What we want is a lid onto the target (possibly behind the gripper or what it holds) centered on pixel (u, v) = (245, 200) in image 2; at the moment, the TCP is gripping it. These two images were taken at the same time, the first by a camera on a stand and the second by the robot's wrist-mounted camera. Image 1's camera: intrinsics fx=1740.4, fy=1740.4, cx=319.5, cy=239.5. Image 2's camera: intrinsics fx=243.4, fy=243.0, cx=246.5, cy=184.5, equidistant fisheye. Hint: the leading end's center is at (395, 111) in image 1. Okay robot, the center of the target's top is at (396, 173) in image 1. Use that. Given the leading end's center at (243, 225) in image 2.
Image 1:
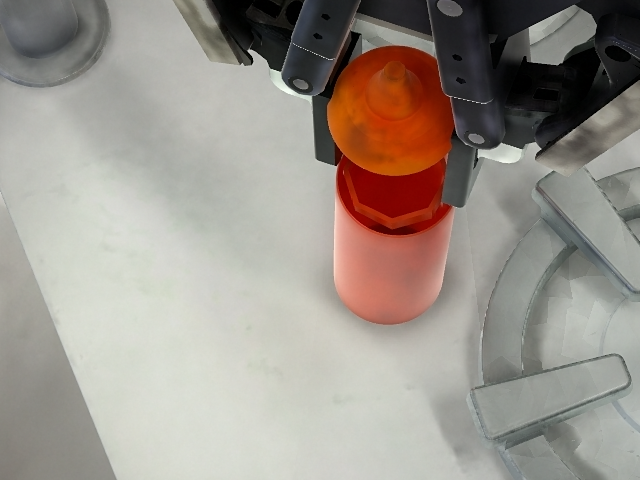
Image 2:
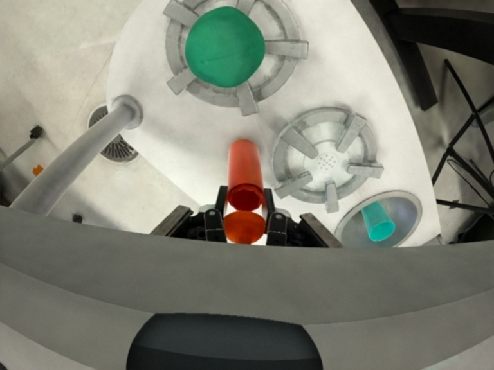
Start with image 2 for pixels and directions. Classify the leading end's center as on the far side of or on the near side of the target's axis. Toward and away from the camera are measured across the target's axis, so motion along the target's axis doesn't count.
Near side

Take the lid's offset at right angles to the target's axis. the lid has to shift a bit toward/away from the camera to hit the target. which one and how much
away, 3 mm

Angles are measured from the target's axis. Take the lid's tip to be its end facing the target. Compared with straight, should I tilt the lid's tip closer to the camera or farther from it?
Farther from the camera.

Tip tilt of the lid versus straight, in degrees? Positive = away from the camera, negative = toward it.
-4°

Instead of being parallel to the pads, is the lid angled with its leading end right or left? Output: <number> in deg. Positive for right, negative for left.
1
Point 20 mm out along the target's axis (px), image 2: (244, 216)
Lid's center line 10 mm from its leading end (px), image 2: (243, 235)
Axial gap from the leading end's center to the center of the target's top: 3.3 cm
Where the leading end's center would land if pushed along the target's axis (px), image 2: (245, 198)
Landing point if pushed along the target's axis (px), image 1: (399, 162)

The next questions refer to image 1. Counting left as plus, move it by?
1 mm

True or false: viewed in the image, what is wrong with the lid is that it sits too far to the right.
True

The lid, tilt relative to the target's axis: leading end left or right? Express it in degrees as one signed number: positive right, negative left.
1
